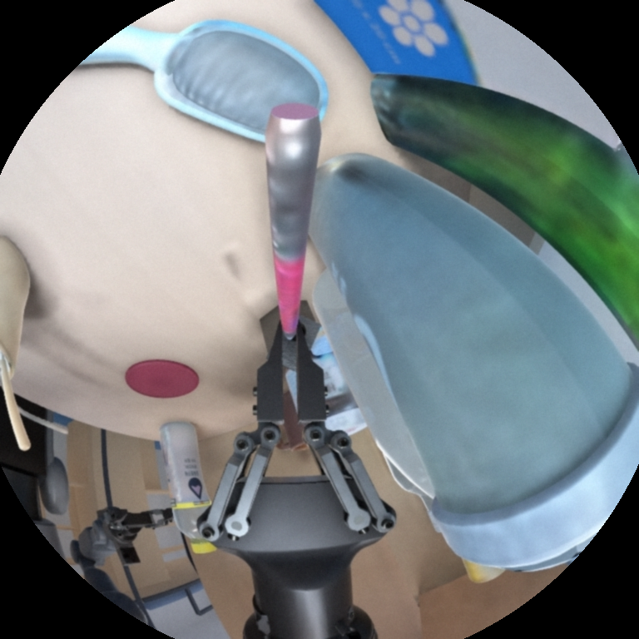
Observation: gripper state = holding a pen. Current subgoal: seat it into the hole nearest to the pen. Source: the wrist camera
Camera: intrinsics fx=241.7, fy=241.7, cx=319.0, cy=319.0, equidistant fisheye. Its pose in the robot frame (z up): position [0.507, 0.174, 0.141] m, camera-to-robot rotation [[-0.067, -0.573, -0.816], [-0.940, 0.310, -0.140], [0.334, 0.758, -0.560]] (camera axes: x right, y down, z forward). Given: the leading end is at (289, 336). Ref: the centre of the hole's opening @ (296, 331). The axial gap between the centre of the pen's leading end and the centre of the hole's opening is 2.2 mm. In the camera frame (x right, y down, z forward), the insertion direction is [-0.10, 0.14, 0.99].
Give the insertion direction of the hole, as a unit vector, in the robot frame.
[-0.88, 0.00, -0.48]

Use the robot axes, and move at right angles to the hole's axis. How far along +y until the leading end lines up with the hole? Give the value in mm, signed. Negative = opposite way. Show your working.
Move right ≈ 4.7 mm, along [-0.16, -0.95, 0.29]
Move down in the image ≈ -4.2 mm, along [-0.45, 0.33, 0.83]
y: 4.7 × -0.95 + -4.2 × 0.33 = -5.9 mm
=> -5.9

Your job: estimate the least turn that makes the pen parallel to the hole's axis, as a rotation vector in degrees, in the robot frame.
[-2, -9, 3]

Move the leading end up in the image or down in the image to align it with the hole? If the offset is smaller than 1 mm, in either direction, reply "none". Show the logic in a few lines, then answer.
Leading end at (289, 336), hole at (296, 331)
Gap along the axis ≈ 2.2 mm
Pushed straight in, it lands at (289, 336)
Its miss has a component of 5.7 px down in the image
Scale that way ≈ 1.36 px/mm
Offset = 5.7 / 1.36 = 4.2 mm
=> Up

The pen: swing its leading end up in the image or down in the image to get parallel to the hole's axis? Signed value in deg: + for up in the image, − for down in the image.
+9

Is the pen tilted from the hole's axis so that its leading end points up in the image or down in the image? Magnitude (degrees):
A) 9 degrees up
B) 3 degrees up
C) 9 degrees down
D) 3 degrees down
C

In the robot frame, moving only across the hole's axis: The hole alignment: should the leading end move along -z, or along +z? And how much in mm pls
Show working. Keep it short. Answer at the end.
Move right ≈ 4.7 mm, along [-0.16, -0.95, 0.29]
Move down in the image ≈ -4.2 mm, along [-0.45, 0.33, 0.83]
z: 4.7 × 0.29 + -4.2 × 0.83 = -2.1 mm
=> -z, 2.1 mm
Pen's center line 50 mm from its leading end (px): (289, 314)
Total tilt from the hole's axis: 10 degrees
